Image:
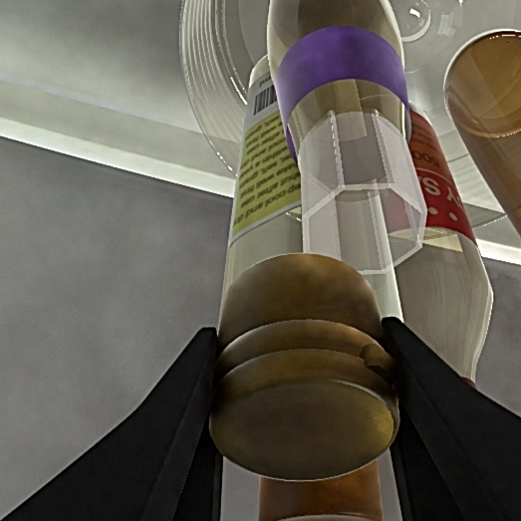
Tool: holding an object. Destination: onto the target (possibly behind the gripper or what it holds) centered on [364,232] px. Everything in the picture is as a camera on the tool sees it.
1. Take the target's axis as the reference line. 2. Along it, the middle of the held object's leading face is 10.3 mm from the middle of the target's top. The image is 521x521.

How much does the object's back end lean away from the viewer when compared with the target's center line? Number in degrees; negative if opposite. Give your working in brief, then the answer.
If it were straight, the object would be seen about 51° from end-on
It's seen about 42° from end-on
Its back end leans 51 - 42 = 9° toward the viewer, so its leading end points away from the viewer
Answer: -9
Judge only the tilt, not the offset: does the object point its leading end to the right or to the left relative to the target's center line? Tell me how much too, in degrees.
2° left
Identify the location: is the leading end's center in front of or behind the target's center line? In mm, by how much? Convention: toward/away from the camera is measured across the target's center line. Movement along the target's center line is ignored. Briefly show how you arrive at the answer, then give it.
Leading end at [299, 313], target at [364, 232]
Gap along the axis ≈ 10.3 mm
Pushed straight on, it lands at [299, 279]
Its miss has a component of 40.9 px away from the viewer
Scale that way ≈ 3.14 px/mm
Offset = 40.9 / 3.14 = 13.0 mm
Answer: 13.0 mm behind
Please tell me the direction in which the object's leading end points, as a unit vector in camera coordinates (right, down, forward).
[-0.03, -0.43, 0.90]
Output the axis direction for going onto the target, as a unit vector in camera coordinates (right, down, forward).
[-0.01, -0.57, 0.82]
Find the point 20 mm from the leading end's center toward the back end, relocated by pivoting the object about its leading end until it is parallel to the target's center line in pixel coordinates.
[300, 391]
